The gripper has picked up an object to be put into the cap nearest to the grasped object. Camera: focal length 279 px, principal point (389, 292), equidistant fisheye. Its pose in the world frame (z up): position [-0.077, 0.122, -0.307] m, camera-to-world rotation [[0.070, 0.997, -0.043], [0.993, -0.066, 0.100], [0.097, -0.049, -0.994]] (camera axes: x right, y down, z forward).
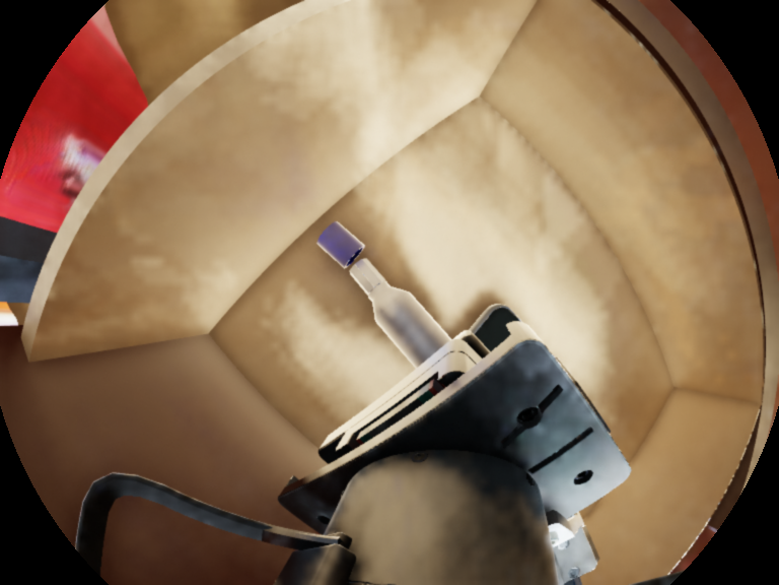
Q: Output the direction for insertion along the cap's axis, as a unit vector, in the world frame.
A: [-0.71, -0.70, 0.00]

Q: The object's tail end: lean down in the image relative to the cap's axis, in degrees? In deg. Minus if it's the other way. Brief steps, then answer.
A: Leading end at (358, 266)
50 mm back along its center line: (413, 329)
If it were straight, that would be at (420, 320)
The difference has a component of 10.5 px down in the image
At about 1.7 px/mm, that's 10.5 / 1.7 = 6.2 mm
Its tail end leans asin(6.2 / 50) = 7° that way, so its leading end points up in the image
Answer: 7

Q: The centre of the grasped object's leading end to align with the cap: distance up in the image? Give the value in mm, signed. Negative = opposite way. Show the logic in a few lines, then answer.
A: Leading end at (358, 266), cap at (354, 256)
Gap along the axis ≈ 4.8 mm
Pushed straight in, it lands at (352, 261)
Its miss has a component of 4.4 px down in the image
Scale that way ≈ 1.68 px/mm
Offset = 4.4 / 1.68 = 2.6 mm
Answer: 2.6

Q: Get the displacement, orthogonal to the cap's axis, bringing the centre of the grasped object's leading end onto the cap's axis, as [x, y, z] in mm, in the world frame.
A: [-1.5, 1.5, 5.2]

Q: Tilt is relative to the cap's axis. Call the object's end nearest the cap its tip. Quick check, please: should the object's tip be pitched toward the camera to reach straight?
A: Yes

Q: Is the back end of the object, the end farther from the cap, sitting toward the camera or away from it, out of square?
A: Toward the camera
